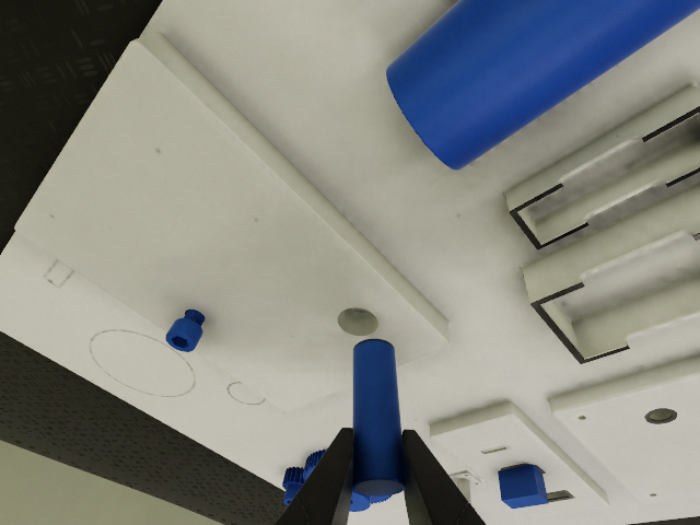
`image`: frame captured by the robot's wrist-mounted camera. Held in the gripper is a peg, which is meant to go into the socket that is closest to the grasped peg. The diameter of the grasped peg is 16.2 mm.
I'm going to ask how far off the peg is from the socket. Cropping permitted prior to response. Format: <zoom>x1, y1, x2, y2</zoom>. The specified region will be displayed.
<zoom>250, 270, 500, 520</zoom>
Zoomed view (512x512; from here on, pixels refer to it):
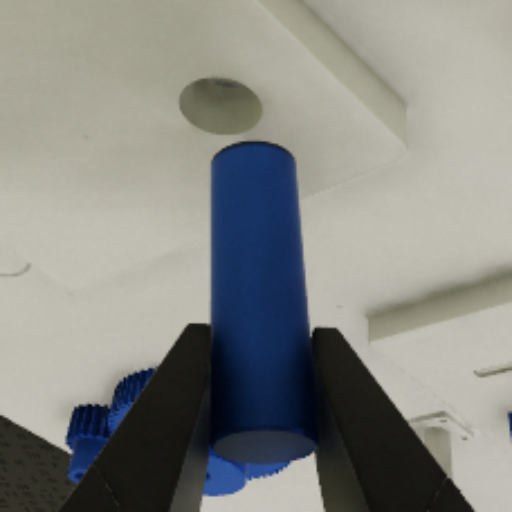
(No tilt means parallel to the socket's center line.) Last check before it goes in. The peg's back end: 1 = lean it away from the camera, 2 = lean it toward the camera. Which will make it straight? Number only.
2
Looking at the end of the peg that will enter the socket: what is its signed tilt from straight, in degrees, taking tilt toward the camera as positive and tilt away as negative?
4°
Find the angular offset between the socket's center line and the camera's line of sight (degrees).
48°
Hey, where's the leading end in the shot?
[253, 163]
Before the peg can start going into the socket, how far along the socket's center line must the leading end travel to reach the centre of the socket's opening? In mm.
12.4 mm
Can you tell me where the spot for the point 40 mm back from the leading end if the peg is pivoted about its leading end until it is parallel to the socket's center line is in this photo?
[226, 371]
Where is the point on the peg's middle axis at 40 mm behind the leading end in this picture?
[262, 383]
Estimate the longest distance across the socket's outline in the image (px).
84 px
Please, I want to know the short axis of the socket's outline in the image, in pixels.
56 px
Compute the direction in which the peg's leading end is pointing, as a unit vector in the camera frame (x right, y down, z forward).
[0.01, -0.70, 0.71]
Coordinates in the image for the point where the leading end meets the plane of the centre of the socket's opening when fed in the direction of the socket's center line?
[259, 114]
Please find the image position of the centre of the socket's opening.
[220, 107]
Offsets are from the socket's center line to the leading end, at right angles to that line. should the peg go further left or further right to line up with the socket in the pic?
further left
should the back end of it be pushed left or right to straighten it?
left
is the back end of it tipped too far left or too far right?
right
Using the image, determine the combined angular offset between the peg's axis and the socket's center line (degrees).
9°
